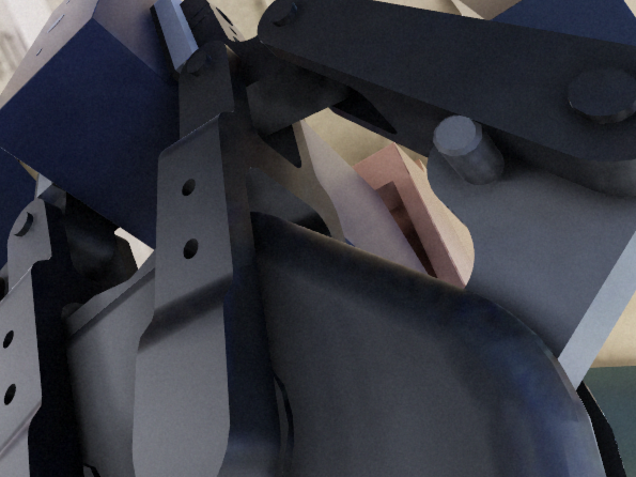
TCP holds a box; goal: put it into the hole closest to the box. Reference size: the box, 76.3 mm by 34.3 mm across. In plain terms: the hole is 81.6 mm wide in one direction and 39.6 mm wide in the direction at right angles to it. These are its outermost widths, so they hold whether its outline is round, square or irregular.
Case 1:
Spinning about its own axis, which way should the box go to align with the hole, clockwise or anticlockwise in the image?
It should go clockwise.
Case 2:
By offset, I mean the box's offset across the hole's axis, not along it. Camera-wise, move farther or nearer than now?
Farther
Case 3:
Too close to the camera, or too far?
Too close.
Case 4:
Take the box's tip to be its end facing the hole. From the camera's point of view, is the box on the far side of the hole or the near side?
The near side
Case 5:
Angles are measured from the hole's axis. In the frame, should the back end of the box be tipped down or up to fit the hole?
down
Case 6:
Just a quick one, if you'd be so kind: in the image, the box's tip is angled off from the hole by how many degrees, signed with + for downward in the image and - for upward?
+4°
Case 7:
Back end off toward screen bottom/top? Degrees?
Toward screen top, 4°
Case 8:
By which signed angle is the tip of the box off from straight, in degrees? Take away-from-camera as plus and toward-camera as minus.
-7°
